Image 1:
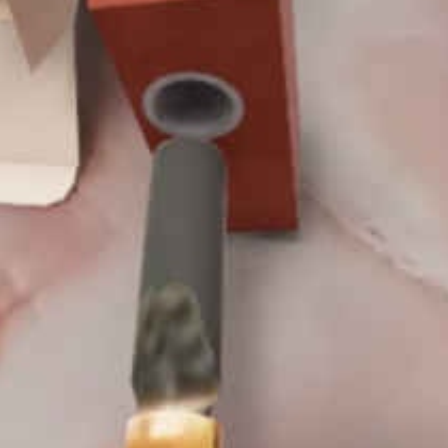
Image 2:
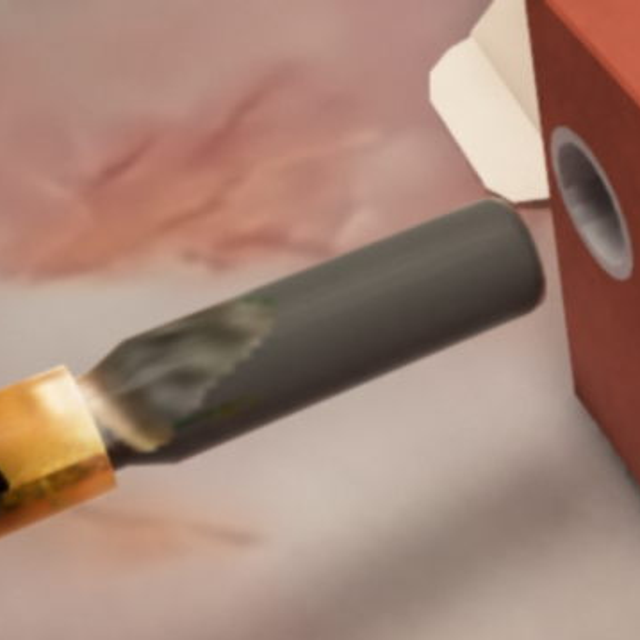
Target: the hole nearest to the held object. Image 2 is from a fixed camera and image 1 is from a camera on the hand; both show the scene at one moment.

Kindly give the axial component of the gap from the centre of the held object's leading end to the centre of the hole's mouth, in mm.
11.1 mm
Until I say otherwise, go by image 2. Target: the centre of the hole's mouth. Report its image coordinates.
(590, 204)
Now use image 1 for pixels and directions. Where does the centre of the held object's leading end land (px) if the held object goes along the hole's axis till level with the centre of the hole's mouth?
(192, 119)
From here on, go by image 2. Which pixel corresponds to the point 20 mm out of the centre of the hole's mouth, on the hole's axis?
(454, 265)
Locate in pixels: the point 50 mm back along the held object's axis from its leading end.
(160, 397)
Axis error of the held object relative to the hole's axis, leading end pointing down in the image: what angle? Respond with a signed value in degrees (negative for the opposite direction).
2
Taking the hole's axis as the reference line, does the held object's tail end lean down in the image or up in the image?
Up
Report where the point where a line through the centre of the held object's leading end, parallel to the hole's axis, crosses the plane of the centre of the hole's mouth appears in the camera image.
(589, 219)
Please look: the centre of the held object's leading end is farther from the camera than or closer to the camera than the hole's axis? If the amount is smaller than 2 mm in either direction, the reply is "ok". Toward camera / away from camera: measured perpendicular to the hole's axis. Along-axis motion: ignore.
Farther
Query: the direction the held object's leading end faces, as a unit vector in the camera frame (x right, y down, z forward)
[0.87, -0.38, 0.32]
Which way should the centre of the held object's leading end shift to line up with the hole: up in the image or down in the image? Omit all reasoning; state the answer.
Up
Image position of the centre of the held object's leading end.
(516, 252)
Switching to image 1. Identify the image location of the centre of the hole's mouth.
(193, 108)
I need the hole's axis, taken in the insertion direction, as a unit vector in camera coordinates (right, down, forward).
[0.06, -0.93, 0.35]
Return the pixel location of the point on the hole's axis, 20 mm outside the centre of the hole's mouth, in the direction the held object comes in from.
(186, 188)
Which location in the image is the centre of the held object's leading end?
(188, 161)
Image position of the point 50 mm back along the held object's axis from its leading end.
(176, 378)
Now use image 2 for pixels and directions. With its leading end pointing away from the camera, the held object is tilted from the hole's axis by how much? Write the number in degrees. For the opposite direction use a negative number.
7
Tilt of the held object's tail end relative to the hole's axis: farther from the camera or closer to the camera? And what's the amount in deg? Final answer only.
Closer, 7°
